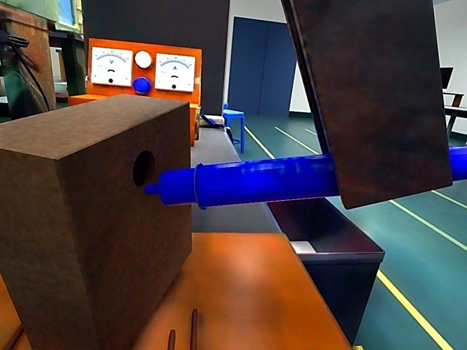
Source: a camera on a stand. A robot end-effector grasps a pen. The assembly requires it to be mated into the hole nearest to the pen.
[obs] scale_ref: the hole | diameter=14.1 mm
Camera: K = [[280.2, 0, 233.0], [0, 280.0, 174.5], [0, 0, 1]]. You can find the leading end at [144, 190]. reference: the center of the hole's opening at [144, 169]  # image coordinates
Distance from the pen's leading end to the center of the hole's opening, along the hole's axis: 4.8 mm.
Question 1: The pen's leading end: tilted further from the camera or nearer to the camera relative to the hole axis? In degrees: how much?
Nearer, 1 deg
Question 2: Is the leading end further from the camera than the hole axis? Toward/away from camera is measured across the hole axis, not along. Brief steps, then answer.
Leading end at [144, 190], hole at [144, 169]
Gap along the axis ≈ 4.8 mm
Pushed straight in, it lands at [132, 187]
Its miss has a component of 7.6 px nearer to the camera
Scale that way ≈ 1.57 px/mm
Offset = 7.6 / 1.57 = 4.8 mm
Answer: No
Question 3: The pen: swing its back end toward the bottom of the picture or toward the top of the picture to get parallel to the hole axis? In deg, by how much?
Down, 16 deg
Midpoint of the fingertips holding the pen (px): [379, 178]
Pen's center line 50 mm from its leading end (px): [293, 176]
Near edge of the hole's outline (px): [133, 166]
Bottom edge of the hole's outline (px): [140, 188]
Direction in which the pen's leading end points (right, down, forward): [-0.98, 0.10, 0.19]
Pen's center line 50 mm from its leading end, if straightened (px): [291, 221]
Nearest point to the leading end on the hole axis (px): [156, 171]
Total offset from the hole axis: 8.7 mm
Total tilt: 16 deg
